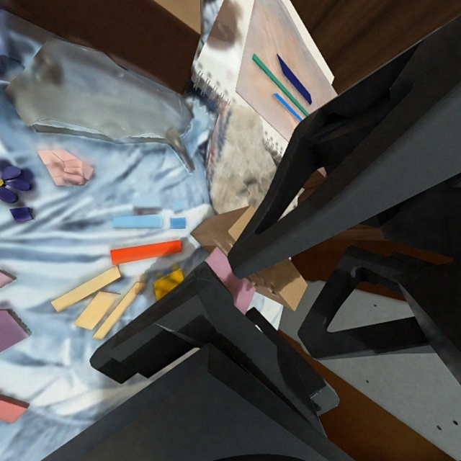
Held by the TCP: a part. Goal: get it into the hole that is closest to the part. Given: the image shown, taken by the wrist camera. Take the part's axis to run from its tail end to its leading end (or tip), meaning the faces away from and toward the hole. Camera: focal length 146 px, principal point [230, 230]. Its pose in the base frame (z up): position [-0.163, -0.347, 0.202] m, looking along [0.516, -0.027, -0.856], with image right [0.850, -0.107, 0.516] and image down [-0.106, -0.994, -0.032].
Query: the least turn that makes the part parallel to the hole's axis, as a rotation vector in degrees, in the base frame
[9, -12, 2]
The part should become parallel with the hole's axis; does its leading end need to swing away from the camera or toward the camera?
Toward
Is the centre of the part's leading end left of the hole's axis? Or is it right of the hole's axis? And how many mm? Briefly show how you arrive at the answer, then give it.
Leading end at [236, 268], hole at [238, 266]
Gap along the axis ≈ 3.1 mm
Pushed straight in, it lands at [238, 266]
Its miss has a component of 0.3 px right
Scale that way ≈ 0.92 px/mm
Offset = 0.3 / 0.92 = 0.3 mm
Final answer: Right, 0.3 mm
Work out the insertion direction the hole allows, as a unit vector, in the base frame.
[0.80, 0.60, 0.00]
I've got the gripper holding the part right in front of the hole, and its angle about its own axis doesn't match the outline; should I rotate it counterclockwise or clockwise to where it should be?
Rotate it 5° clockwise.
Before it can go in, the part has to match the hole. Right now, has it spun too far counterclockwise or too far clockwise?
counterclockwise
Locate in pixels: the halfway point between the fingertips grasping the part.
[226, 289]
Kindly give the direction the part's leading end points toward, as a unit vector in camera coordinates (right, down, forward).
[0.48, -0.62, 0.61]
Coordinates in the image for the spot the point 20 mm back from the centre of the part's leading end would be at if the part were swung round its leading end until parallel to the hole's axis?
[225, 283]
